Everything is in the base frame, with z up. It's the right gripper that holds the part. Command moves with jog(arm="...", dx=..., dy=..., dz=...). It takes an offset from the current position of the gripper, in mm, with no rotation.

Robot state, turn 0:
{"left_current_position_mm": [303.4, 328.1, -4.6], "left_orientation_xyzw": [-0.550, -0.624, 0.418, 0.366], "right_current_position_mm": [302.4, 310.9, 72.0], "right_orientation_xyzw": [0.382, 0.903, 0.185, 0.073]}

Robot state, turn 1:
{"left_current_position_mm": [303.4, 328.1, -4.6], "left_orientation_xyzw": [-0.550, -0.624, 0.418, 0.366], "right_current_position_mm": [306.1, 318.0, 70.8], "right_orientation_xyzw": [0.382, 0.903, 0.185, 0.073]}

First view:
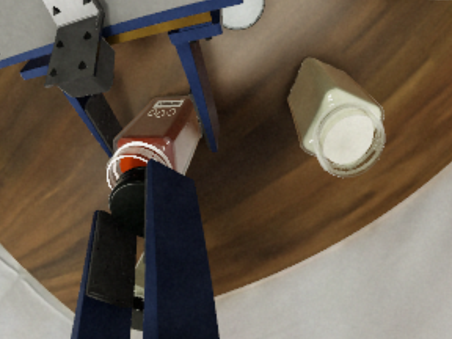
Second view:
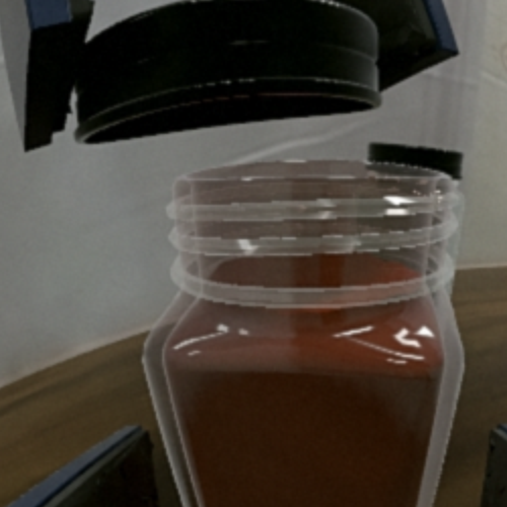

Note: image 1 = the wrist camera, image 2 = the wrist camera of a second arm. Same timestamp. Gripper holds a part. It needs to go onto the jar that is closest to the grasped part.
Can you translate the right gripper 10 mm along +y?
jog(arm="right", dx=0.0, dy=10.0, dz=0.0)
